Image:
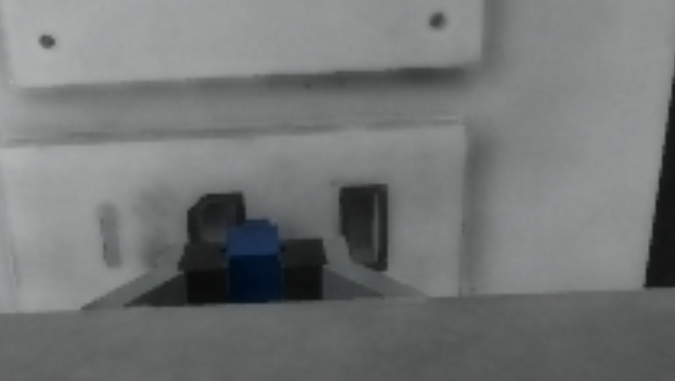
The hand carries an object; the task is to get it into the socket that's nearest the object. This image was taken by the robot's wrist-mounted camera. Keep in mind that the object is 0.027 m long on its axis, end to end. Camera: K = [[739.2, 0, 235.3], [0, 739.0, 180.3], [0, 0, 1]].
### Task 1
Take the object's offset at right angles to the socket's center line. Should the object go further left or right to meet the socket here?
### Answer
left

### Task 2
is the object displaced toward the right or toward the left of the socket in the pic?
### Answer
toward the right

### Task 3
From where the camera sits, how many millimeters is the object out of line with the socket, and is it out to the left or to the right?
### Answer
9.9 mm, to the right
